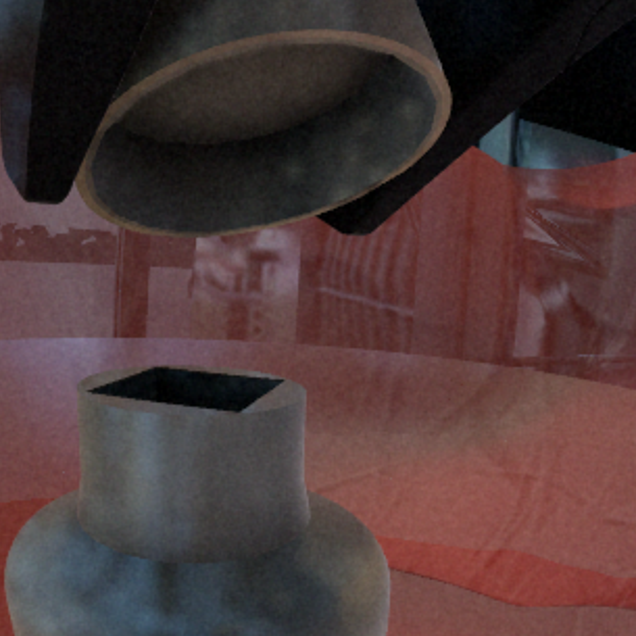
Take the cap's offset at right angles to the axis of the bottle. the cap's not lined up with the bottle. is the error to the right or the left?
to the right
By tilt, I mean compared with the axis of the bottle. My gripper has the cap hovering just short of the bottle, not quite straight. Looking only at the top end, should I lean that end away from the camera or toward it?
Toward the camera.
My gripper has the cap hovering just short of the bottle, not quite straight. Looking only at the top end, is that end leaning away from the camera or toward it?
Away from the camera.
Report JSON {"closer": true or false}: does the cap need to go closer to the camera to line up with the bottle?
{"closer": false}
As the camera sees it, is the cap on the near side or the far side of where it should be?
the near side
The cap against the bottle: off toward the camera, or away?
toward the camera
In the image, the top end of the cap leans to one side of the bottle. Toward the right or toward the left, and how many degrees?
Toward the left, 15°
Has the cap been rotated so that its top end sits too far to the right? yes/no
no
